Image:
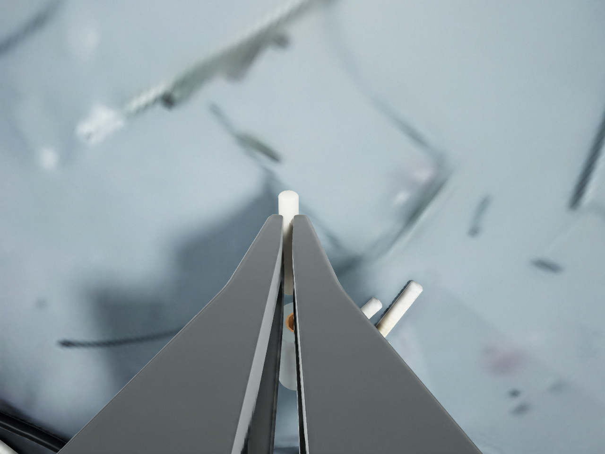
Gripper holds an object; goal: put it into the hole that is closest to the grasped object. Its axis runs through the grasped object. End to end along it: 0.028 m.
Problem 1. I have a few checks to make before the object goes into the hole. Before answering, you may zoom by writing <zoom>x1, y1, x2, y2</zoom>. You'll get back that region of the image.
<zoom>180, 220, 390, 430</zoom>
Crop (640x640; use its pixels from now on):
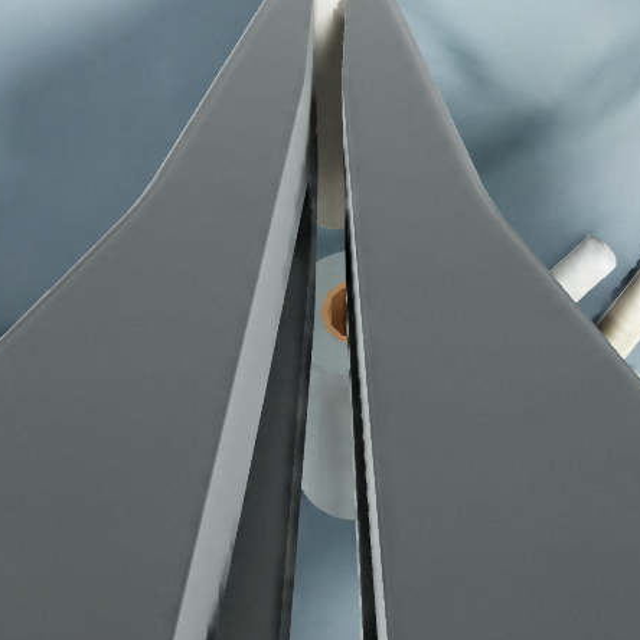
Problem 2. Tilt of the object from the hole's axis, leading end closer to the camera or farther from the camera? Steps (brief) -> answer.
Leading end at (334, 215)
20 mm back along its center line: (331, 13)
If it were straight, that would be at (333, 75)
The difference has a component of 71.3 px farther from the camera
At about 10.62 px/mm, that's 71.3 / 10.62 = 6.7 mm
Its rear end leans asin(6.7 / 20) = 20° that way, so its leading end points closer to the camera
=> closer
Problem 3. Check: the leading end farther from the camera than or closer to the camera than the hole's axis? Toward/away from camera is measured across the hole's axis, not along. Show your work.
Leading end at (334, 215), hole at (357, 311)
Gap along the axis ≈ 22.7 mm
Pushed straight in, it lands at (335, 337)
Its miss has a component of 26.1 px closer to the camera
Scale that way ≈ 9.47 px/mm
Offset = 26.1 / 9.47 = 2.8 mm
=> closer
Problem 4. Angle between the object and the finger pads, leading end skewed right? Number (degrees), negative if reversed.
0
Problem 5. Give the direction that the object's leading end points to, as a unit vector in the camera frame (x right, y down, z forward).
[0.00, 0.84, 0.54]
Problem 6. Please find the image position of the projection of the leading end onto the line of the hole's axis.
(359, 187)
